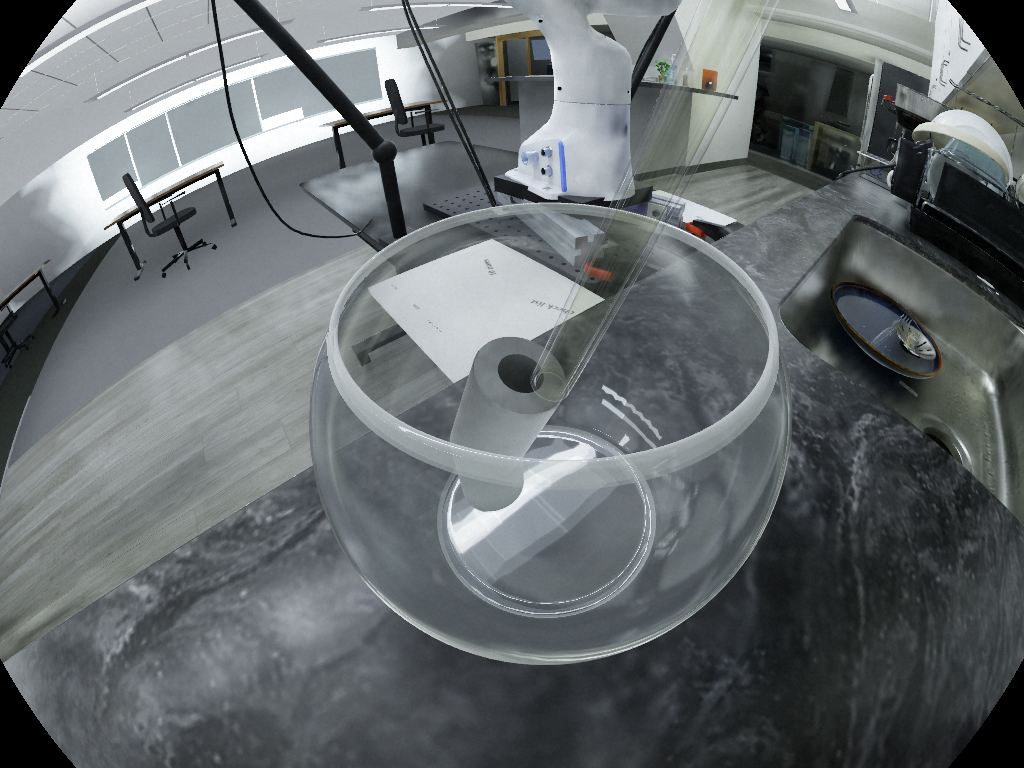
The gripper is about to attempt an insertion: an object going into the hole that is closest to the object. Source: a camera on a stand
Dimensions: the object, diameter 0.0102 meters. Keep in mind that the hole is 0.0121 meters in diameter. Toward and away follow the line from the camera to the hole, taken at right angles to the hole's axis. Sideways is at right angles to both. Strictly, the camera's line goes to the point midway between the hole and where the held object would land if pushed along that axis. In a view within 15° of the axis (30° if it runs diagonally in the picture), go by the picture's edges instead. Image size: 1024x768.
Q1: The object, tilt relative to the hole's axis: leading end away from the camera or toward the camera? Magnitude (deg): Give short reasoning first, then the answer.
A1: If it were straight, the object would be seen about 41° from end-on
It's seen about 43° from end-on
Its rear end leans 43 - 41 = 2° away from the camera, so its leading end points toward the camera
Answer: toward, 2 degrees
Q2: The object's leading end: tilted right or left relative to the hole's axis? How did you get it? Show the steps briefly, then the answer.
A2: Leading end at [549, 385]
50 mm back along its center line: [640, 209]
If it were straight, that would be at [648, 215]
The difference has a component of 9.8 px left
At about 5.93 px/mm, that's 9.8 / 5.93 = 1.7 mm
Its rear end leans asin(1.7 / 50) = 2° that way, so its leading end points right
Answer: right
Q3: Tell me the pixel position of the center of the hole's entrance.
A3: [521, 372]
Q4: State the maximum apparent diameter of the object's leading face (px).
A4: 41 px
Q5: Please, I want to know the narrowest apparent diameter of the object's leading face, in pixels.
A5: 30 px
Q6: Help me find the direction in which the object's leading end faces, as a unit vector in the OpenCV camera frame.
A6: [-0.25, 0.60, 0.76]
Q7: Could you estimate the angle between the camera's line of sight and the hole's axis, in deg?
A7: 41 degrees
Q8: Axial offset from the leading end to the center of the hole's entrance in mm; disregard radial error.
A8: 1.2 mm
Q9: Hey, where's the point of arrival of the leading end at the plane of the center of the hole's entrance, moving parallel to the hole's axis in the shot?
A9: [548, 387]
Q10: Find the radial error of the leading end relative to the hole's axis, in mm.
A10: 7.8 mm
